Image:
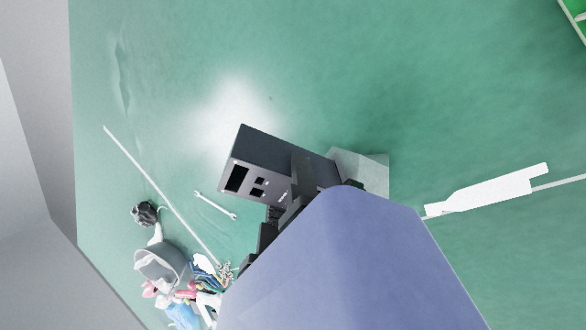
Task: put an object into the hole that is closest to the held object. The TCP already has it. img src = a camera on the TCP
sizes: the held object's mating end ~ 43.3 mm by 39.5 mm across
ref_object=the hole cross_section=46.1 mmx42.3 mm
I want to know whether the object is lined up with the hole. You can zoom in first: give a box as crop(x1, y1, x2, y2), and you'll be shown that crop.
crop(200, 100, 390, 290)
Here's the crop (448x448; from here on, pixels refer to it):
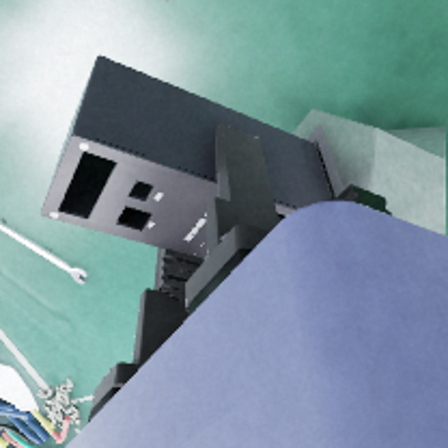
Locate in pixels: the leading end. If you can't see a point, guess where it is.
(299,210)
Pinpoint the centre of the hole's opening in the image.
(297,208)
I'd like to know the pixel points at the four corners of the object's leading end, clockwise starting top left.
(317,144), (342,226), (280,280), (267,199)
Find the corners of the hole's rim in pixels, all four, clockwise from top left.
(316,138), (343,221), (278,281), (264,198)
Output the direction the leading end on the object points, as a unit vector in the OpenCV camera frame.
[0.88, 0.32, 0.35]
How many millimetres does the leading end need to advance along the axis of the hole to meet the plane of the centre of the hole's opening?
0.4 mm
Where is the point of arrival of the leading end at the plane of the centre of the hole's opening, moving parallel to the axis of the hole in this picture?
(300,211)
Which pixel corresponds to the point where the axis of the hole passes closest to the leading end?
(297,207)
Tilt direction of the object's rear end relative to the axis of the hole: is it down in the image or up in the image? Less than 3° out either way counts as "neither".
neither
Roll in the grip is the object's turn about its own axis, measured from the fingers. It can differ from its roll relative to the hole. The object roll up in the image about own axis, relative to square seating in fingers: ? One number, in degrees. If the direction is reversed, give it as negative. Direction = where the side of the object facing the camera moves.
-1
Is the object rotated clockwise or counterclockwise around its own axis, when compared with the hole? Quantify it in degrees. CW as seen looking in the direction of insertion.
clockwise, 1°
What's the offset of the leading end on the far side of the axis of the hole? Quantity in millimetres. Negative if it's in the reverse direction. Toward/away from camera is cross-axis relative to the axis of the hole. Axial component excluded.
-2.4
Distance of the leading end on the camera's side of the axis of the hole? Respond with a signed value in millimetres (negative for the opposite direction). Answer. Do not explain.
2.4
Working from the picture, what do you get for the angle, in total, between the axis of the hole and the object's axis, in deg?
0°
